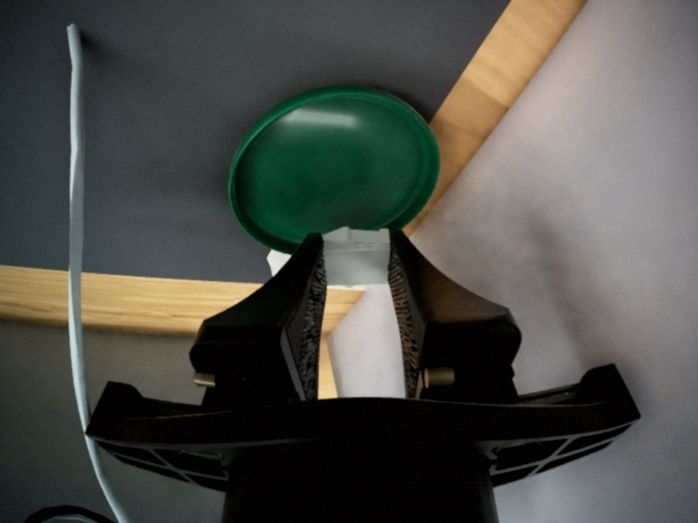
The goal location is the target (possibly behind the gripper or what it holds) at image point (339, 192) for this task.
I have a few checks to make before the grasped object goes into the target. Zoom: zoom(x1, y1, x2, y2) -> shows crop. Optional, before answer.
zoom(140, 10, 530, 400)
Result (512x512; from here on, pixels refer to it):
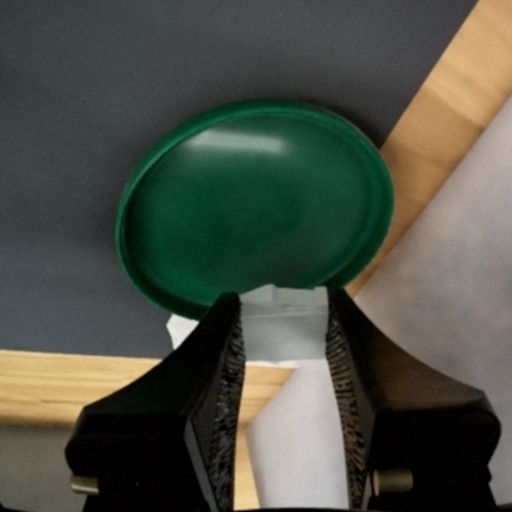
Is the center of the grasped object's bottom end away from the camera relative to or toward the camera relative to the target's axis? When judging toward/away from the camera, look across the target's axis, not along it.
Away
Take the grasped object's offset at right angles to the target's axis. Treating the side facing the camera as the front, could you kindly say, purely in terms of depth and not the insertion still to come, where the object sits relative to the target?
Behind it
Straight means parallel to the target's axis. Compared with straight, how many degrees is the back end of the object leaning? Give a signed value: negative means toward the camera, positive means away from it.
-8°
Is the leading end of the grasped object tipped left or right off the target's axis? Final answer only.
Right
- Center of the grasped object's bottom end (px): (282, 316)
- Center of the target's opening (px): (262, 238)
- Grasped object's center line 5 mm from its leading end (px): (283, 329)
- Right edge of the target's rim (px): (391, 202)
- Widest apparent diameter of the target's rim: 274 px
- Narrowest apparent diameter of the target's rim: 200 px
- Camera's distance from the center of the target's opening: 13.2 cm
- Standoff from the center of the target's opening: 16.8 mm
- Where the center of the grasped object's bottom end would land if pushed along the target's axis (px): (271, 277)
